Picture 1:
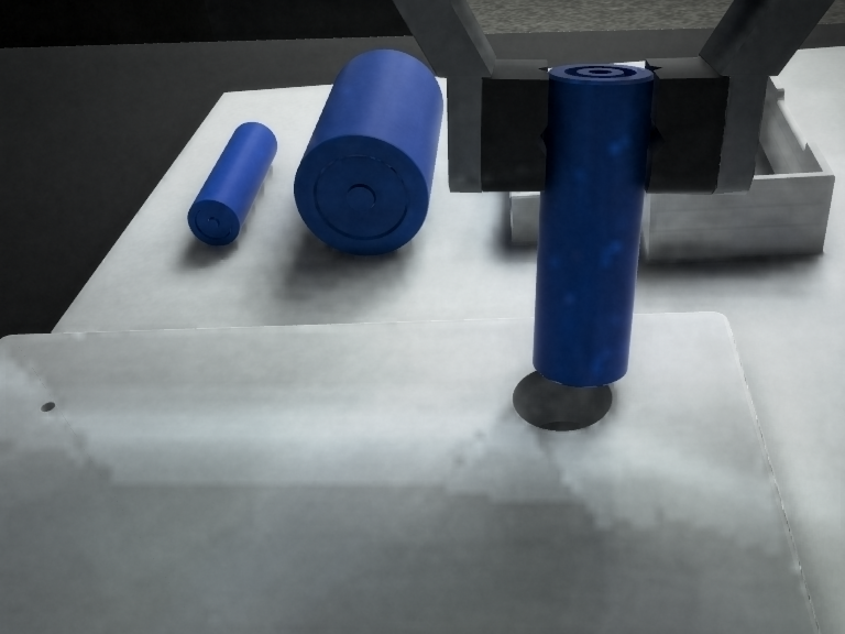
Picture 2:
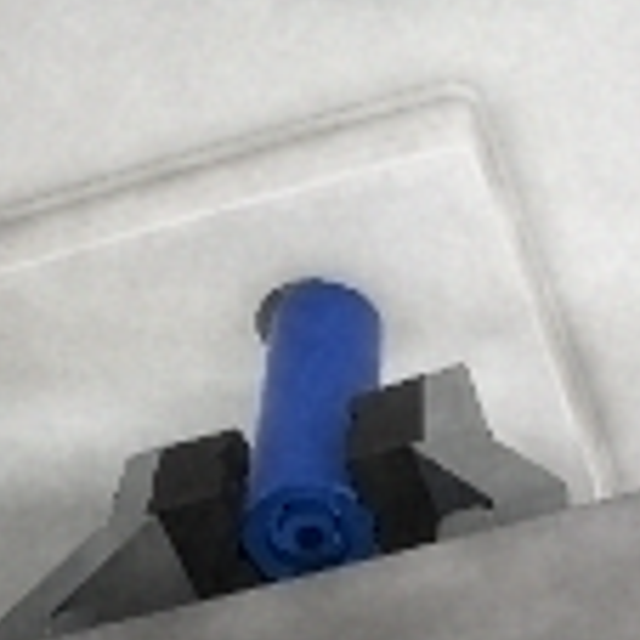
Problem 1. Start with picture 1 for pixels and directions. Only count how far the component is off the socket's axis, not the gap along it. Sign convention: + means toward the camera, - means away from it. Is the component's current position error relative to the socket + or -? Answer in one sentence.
The error is -.

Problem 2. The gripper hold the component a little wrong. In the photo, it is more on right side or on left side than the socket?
Right side

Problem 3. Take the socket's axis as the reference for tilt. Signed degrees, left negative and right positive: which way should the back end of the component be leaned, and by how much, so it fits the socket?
-4°

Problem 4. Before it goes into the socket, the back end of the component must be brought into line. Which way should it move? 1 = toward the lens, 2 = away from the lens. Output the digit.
1

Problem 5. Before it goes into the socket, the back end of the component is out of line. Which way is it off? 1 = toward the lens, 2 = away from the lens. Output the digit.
2
